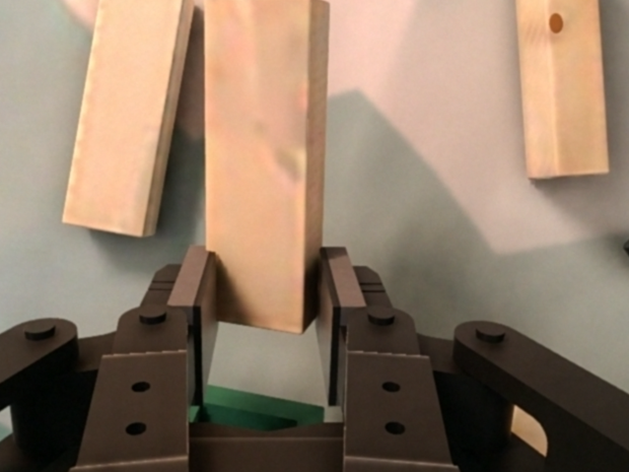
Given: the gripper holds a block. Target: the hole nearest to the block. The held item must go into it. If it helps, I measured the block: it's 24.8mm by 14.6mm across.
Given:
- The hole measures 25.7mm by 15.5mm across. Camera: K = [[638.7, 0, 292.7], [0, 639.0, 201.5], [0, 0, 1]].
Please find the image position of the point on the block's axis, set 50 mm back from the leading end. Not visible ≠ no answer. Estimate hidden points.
(266, 112)
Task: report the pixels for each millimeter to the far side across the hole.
2.3
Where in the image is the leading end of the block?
(264, 317)
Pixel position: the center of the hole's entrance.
(244, 427)
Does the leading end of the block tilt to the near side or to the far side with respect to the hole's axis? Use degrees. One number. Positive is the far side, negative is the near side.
-1
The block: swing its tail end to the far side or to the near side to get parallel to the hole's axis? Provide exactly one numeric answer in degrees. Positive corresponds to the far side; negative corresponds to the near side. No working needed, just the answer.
-1
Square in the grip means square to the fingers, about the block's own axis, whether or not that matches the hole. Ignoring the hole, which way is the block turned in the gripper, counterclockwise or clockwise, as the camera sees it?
It's turned clockwise in the gripper.
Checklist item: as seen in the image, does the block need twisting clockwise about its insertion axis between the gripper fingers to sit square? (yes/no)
No
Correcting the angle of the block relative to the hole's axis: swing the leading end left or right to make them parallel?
left
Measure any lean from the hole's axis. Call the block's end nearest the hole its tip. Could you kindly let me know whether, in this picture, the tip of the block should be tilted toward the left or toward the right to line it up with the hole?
The tip should be tilted toward the left.
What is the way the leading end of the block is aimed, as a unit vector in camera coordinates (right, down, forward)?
[-0.02, 0.98, 0.21]
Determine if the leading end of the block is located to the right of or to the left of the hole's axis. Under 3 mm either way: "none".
none
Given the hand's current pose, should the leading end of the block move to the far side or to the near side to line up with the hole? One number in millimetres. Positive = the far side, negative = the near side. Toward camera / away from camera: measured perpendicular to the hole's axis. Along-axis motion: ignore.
-4.1
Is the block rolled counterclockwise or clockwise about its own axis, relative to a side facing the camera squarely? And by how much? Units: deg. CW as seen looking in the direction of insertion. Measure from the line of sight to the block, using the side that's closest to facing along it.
clockwise, 21 deg
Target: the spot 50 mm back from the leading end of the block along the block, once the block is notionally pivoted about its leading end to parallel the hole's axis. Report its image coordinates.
(298, 116)
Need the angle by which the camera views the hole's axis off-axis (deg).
57 deg
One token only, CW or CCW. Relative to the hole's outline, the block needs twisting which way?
CCW
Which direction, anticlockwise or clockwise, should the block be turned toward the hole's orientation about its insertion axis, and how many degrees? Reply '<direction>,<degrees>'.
anticlockwise,15
